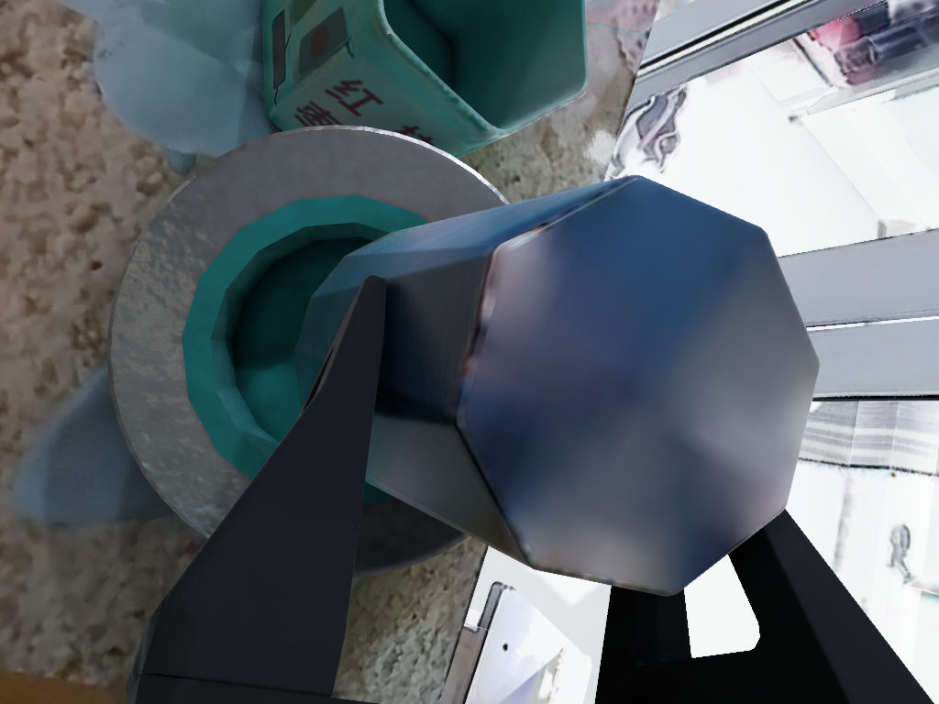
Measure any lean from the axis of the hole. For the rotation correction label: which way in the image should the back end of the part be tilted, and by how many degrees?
Left, 14°
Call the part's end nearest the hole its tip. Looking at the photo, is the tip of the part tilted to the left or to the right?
To the left.
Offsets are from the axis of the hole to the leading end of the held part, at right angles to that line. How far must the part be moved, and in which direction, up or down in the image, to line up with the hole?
3.0 mm up
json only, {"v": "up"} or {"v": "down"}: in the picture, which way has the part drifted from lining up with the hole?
{"v": "down"}
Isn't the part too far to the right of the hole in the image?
Yes
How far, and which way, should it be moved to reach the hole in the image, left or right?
25.8 mm left
